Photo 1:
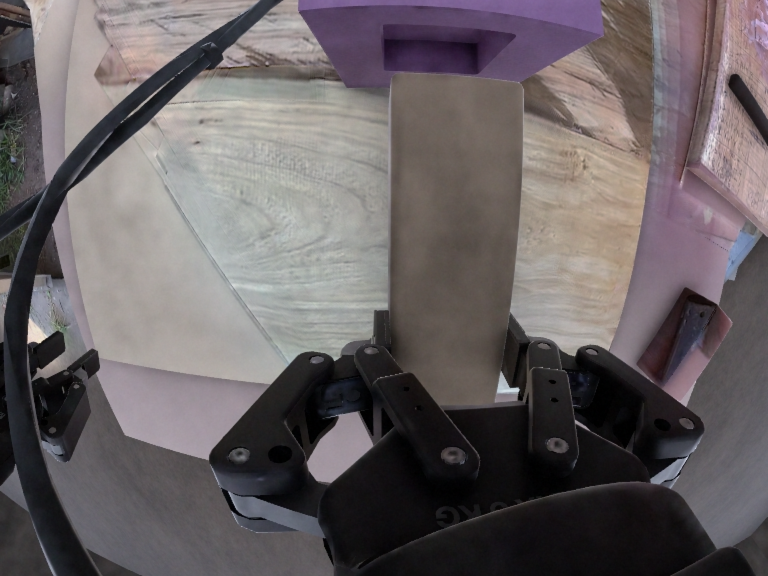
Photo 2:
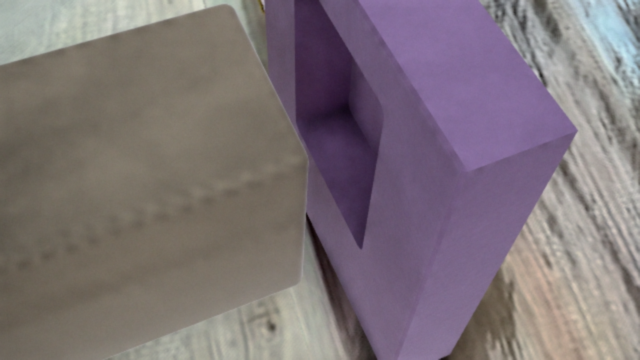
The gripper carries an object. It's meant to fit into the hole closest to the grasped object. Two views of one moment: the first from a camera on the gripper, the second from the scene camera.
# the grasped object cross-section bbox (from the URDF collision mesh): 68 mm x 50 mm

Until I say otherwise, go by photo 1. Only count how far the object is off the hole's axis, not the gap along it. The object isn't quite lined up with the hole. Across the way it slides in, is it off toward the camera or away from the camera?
away
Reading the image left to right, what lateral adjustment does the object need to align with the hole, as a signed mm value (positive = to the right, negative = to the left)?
-2.6 mm
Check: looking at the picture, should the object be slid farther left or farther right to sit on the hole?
Farther left
